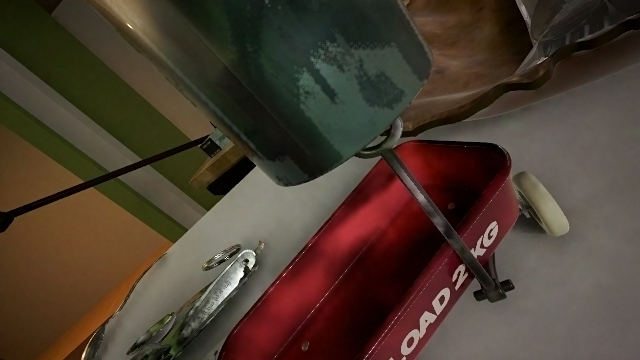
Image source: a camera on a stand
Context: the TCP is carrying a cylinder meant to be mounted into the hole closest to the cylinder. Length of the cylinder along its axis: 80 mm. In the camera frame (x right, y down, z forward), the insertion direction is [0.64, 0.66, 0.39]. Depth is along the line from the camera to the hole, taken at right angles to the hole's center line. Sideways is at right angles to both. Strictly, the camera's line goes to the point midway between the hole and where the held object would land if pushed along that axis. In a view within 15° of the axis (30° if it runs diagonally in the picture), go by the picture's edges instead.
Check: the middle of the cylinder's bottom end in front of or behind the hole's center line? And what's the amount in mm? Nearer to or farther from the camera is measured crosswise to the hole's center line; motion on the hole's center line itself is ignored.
19.9 mm in front

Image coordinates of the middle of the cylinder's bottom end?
[344, 117]

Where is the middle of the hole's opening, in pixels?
[343, 264]

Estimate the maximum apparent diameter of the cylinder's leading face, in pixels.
203

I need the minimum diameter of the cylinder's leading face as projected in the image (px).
59

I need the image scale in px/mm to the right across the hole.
3.6

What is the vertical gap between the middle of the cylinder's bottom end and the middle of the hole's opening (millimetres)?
36.9

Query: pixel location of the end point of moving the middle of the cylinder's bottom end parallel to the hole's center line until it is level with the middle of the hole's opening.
[447, 243]
